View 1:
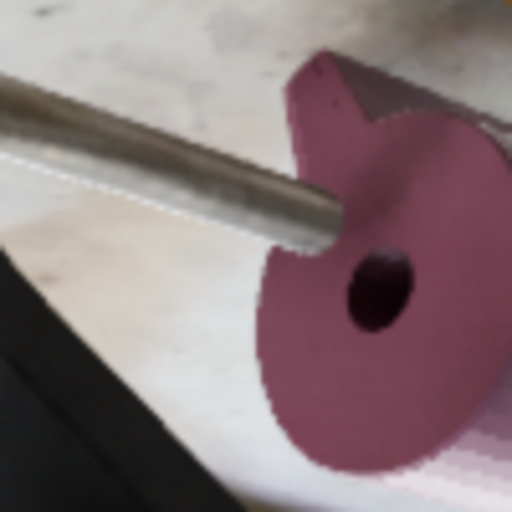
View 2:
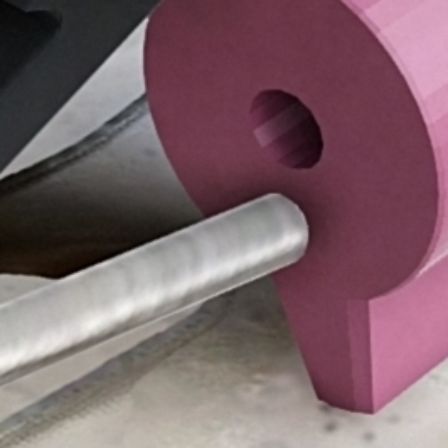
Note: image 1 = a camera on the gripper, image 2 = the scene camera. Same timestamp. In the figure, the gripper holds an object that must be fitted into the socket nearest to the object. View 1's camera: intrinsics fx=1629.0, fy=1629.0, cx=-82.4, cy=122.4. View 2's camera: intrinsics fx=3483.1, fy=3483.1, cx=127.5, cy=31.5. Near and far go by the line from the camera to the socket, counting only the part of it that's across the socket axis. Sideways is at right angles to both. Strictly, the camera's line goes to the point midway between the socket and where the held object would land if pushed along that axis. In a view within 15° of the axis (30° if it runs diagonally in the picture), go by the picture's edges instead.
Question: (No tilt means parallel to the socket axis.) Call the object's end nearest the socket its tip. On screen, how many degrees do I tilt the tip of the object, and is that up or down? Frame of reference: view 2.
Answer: 11°, up
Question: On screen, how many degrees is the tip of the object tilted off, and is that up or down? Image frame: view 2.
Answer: 11°, down
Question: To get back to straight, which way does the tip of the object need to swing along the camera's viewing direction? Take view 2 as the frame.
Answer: Away from the camera
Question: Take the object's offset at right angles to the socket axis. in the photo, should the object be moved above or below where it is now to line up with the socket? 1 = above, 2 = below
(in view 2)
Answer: 1
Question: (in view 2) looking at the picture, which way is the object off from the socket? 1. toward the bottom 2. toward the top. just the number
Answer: 1
